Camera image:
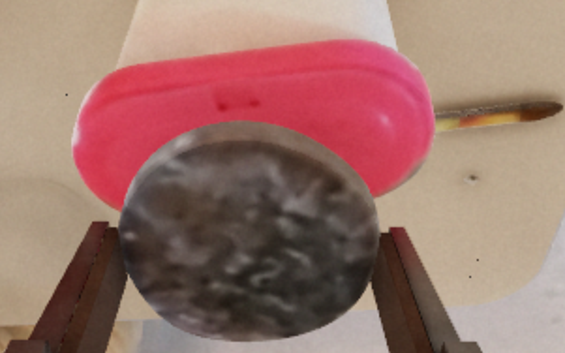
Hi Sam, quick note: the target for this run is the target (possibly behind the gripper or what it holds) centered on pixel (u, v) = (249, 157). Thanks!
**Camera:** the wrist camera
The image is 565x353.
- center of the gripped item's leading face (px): [248, 236]
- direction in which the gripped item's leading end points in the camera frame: [-0.04, -0.71, 0.71]
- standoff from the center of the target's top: 29.9 mm
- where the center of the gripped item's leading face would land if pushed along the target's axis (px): [251, 157]
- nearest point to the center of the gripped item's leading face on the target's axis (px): [246, 237]
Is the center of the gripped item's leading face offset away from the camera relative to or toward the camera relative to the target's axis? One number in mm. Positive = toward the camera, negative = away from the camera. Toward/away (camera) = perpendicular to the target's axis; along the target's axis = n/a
0.3
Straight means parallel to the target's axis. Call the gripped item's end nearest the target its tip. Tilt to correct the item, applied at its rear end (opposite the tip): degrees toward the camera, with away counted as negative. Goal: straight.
-7°
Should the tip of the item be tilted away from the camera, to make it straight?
No
